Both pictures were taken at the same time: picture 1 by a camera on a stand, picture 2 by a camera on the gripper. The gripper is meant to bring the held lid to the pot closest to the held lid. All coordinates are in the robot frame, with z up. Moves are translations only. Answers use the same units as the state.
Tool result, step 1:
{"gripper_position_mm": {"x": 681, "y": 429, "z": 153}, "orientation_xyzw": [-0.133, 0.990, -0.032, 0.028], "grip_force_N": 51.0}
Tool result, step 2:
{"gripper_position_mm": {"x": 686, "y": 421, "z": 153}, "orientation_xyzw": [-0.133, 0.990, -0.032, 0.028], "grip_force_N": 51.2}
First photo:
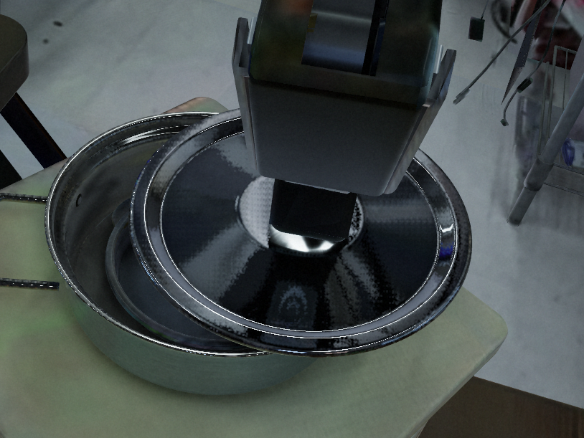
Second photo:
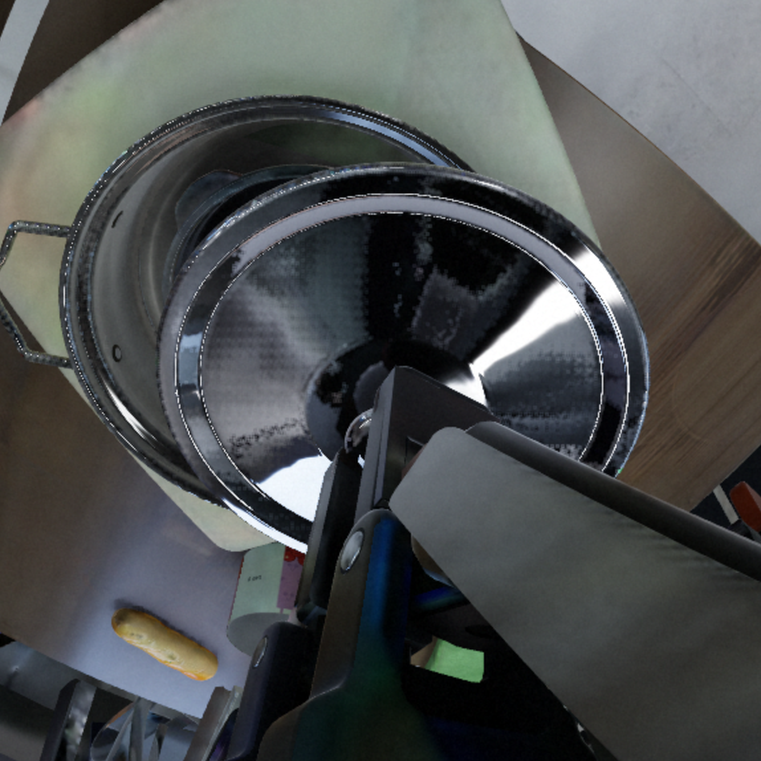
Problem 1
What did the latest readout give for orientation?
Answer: [-0.133, 0.990, -0.032, 0.028]

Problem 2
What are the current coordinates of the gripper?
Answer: {"x": 686, "y": 421, "z": 153}

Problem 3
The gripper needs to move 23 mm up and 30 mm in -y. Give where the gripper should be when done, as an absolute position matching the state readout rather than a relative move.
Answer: {"x": 686, "y": 391, "z": 176}
